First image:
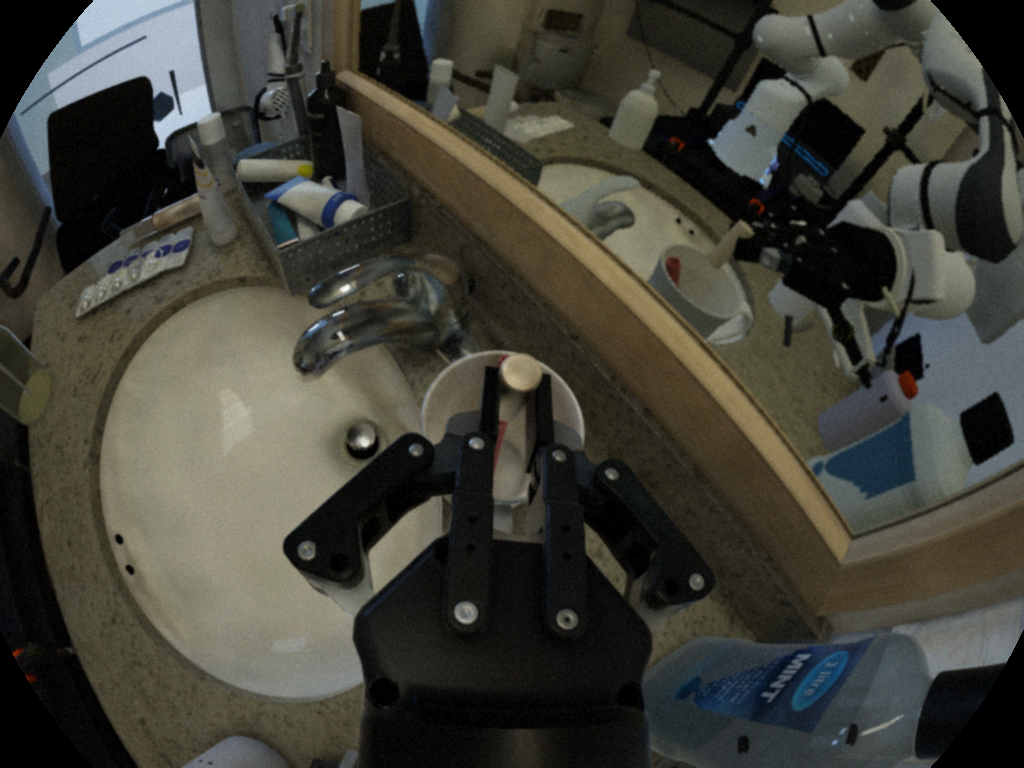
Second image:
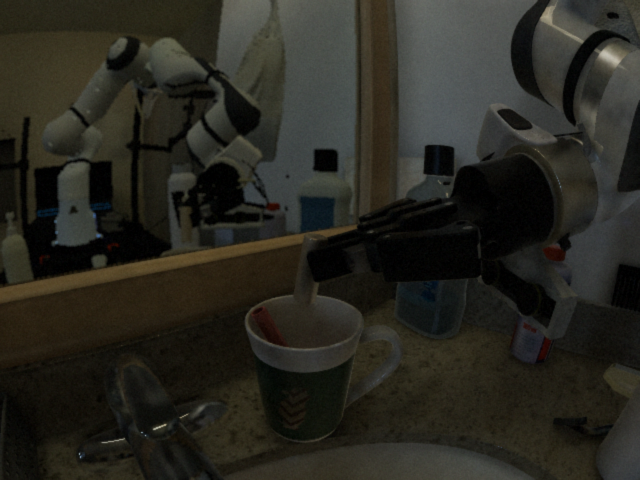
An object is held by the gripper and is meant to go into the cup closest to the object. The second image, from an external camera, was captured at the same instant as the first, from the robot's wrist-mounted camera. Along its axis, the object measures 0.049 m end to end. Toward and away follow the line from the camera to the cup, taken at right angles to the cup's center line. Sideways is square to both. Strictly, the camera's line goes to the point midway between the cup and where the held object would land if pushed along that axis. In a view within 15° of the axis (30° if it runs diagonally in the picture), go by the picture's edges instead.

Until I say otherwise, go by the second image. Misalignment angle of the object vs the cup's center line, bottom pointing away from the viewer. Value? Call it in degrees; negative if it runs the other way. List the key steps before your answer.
If it were straight, the object would be seen about 66° from end-on
It's seen about 64° from end-on
Its top leans 66 - 64 = 2° toward the viewer, so its bottom points away from the viewer
Answer: 2
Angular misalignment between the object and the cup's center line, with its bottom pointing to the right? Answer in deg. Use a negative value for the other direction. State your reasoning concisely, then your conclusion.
Bottom at (304, 299)
30 mm back along its center line: (311, 261)
If it were straight, that would be at (304, 260)
The difference has a component of 6.8 px to the right
At about 1.42 px/mm, that's 6.8 / 1.42 = 4.8 mm
Its top leans asin(4.8 / 30) = 9° that way, so its bottom points to the left
Answer: -9
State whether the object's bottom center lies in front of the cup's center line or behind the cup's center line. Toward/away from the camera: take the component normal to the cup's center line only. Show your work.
The second image: bottom at (304, 299), cup at (304, 317)
The first image: bottom at (504, 406), cup at (506, 420)
Let g be the gap along the axis, d the offset away from the second image's camera, and s the offset to the right in the second image
s ≈ -0.2 mm
In the second image it looks 13.6 mm out along the axis: 0.88 g + 0.47 d = 13.6
In the first image it looks -3.8 mm across the axis (right is positive): 0.94 d + 0.35 s = -3.8
Solving: g = 17.6 mm, d = -4.0 mm
Answer: in front
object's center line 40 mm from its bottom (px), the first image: (517, 378)
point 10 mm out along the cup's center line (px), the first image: (509, 413)
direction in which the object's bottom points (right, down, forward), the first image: [-0.15, 0.33, 0.93]
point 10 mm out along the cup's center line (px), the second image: (304, 305)
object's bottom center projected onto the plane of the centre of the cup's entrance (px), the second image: (304, 319)
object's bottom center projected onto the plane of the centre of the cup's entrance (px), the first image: (499, 419)
